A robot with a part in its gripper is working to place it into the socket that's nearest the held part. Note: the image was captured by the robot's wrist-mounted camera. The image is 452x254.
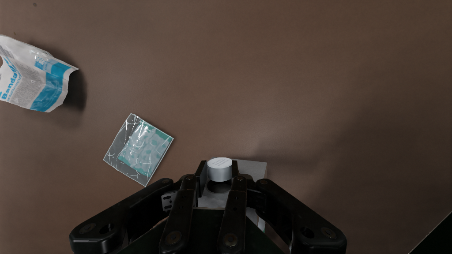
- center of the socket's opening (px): (220, 184)
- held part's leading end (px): (220, 174)
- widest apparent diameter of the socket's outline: 27 px
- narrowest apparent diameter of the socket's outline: 16 px
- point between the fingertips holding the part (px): (220, 168)
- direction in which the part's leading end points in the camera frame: [0.04, 0.99, 0.16]
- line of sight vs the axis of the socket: 56 degrees
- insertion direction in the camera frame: [0.06, 0.98, 0.20]
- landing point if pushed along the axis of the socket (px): (221, 182)
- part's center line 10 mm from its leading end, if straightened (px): (220, 166)
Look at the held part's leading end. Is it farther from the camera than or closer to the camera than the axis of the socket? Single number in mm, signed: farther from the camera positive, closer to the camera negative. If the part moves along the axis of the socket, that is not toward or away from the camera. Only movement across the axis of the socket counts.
+3.1
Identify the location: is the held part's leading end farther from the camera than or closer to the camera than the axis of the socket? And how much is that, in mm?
3.1 mm farther
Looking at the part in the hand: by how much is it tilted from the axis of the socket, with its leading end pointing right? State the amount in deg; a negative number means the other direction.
-1
